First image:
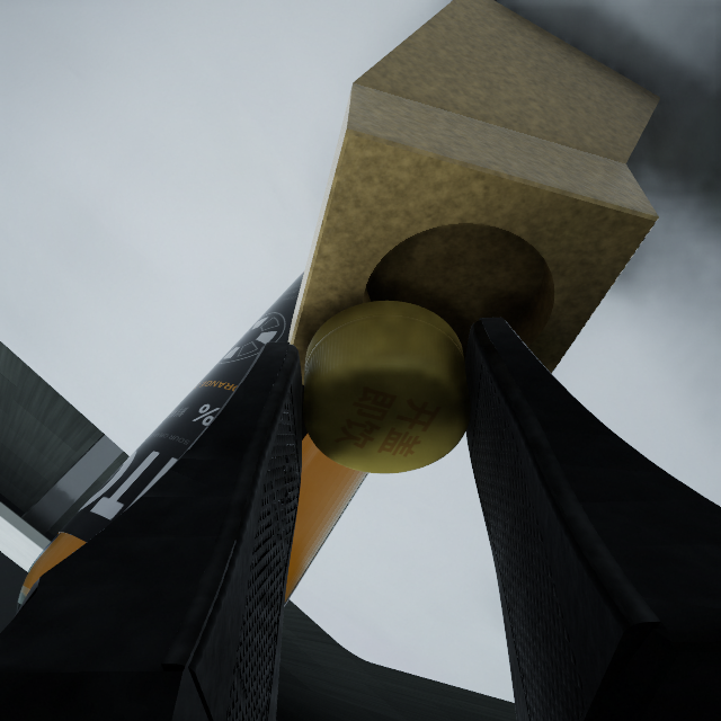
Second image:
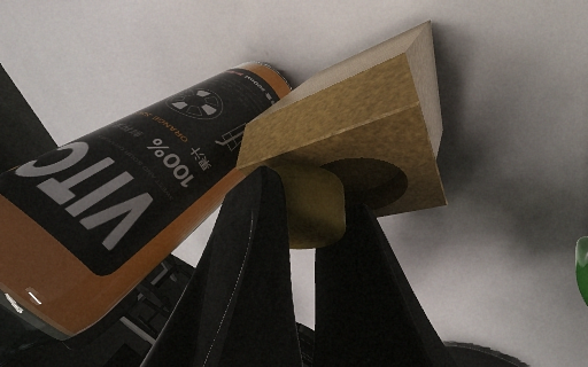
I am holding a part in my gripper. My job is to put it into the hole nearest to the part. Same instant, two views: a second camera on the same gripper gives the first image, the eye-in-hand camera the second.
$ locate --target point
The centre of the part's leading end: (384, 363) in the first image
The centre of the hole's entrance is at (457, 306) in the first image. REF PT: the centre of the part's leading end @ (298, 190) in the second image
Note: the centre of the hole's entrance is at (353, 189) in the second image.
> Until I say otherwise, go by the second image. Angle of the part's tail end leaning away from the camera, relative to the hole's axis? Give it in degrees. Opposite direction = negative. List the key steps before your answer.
If it were straight, the part would be seen about 59° from end-on
It's seen about 59° from end-on
Its tail end leans 59 - 59 = 0°
Answer: 0
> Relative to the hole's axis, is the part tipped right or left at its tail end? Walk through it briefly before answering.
Leading end at (298, 190)
10 mm back along its center line: (297, 216)
If it were straight, that would be at (296, 216)
The difference has a component of 1.4 px right
At about 3.03 px/mm, that's 1.4 / 3.03 = 0.5 mm
Its tail end leans asin(0.5 / 10) = 3° that way, so its leading end points left
Answer: Right
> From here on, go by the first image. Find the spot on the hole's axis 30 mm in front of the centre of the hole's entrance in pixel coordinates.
(473, 431)
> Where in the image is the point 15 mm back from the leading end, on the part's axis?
(387, 418)
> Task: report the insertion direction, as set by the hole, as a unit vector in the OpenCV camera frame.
[0.04, -0.68, 0.73]
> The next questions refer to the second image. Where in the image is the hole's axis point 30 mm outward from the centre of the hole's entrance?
(359, 279)
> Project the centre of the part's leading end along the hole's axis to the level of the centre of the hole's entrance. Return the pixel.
(298, 188)
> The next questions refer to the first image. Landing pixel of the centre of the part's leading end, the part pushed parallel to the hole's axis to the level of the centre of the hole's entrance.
(384, 360)
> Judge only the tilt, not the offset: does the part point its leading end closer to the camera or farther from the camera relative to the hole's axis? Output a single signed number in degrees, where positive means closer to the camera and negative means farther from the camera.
-1
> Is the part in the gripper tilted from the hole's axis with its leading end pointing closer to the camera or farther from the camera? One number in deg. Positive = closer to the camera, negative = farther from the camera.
-1
